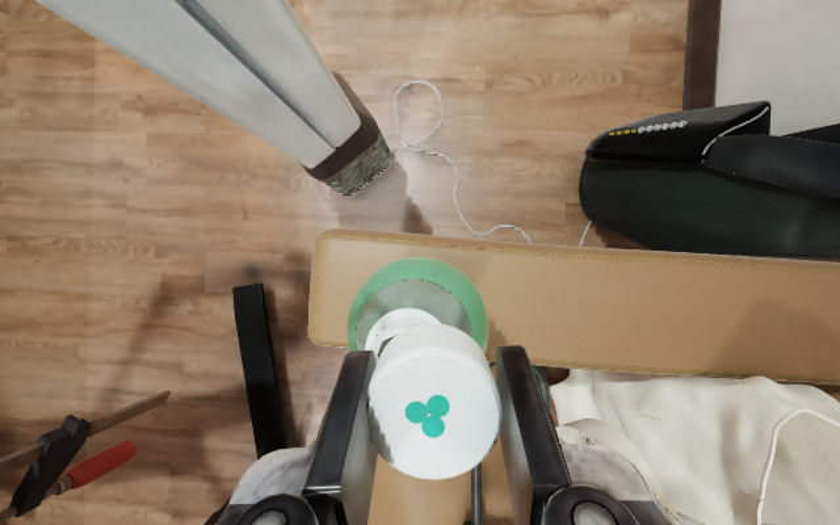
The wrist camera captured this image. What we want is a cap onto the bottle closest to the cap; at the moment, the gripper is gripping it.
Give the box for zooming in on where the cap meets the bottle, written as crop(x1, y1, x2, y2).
crop(300, 290, 520, 510)
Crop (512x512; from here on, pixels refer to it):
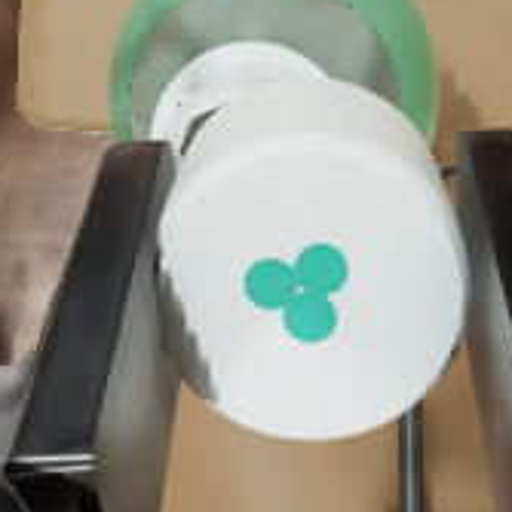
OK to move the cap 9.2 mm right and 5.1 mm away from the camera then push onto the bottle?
No. That move goes the wrong way. Tilt the cap's rear end 2° left and 5° toward the camera, pivoting on its leading end. Move the cap 9.2 mm left and 5.1 mm away from the camera. Then push it straight on.
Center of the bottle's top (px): (237, 178)
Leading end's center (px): (308, 207)
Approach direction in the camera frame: [0.05, -0.02, 1.00]
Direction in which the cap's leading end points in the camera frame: [0.03, -0.12, 0.99]
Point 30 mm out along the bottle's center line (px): (208, 264)
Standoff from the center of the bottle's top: 21.1 mm
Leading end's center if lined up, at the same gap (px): (218, 233)
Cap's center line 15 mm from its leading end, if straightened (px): (305, 259)
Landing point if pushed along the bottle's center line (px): (311, 156)
